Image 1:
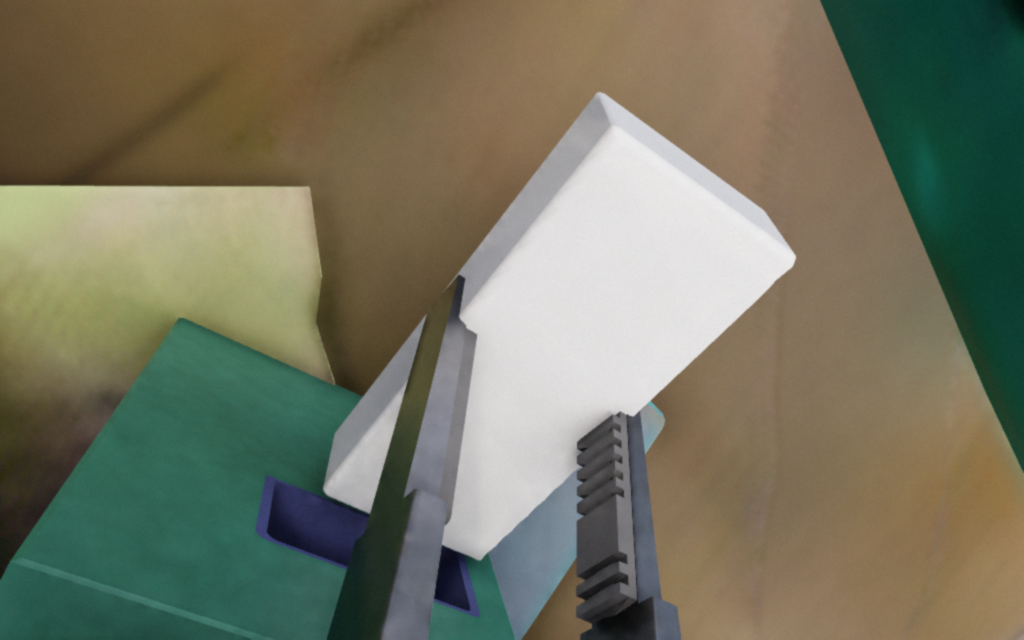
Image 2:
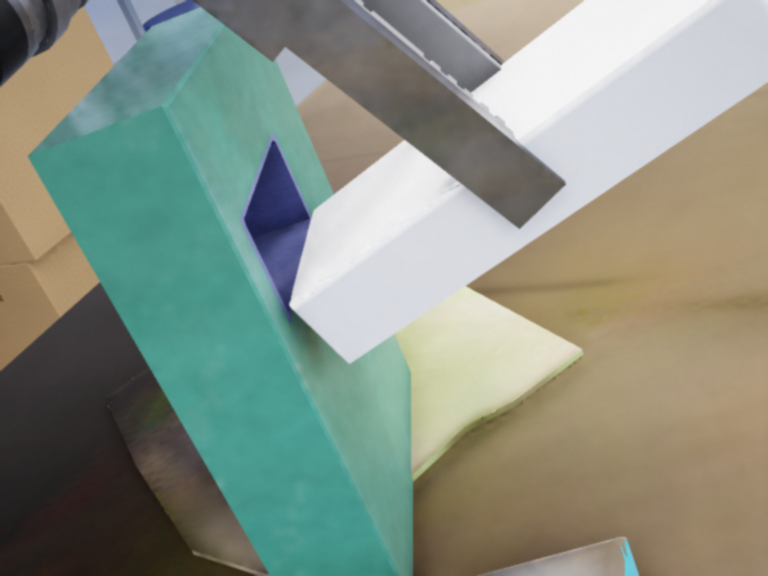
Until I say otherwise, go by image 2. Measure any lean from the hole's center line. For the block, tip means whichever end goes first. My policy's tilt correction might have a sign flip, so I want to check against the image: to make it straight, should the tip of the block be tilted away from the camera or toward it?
The tip should be tilted toward the camera.
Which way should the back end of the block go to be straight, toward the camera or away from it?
Away from the camera, by 10°.
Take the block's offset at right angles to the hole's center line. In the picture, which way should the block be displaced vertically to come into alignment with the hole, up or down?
Up
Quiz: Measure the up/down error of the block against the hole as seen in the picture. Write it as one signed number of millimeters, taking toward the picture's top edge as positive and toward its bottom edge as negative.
-17.0 mm
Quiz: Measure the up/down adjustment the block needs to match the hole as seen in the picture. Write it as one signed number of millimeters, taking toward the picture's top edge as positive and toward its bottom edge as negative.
+17.0 mm
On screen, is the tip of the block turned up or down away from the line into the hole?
down
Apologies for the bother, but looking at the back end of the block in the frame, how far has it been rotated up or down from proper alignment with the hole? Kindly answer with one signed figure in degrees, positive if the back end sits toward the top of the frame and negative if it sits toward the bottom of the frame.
+17°
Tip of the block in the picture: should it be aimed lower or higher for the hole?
higher
